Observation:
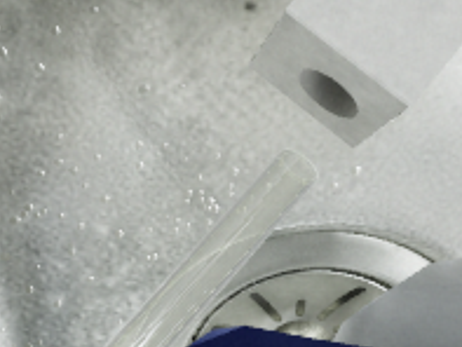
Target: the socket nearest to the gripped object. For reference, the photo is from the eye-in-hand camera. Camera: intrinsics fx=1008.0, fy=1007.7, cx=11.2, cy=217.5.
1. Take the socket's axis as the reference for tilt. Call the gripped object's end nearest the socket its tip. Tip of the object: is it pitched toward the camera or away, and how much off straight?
Away, 8.7°

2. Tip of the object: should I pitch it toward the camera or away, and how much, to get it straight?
Toward, 8.7°

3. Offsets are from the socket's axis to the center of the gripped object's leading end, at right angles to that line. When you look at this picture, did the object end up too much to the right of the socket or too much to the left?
right

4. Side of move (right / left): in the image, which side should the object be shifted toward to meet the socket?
Left
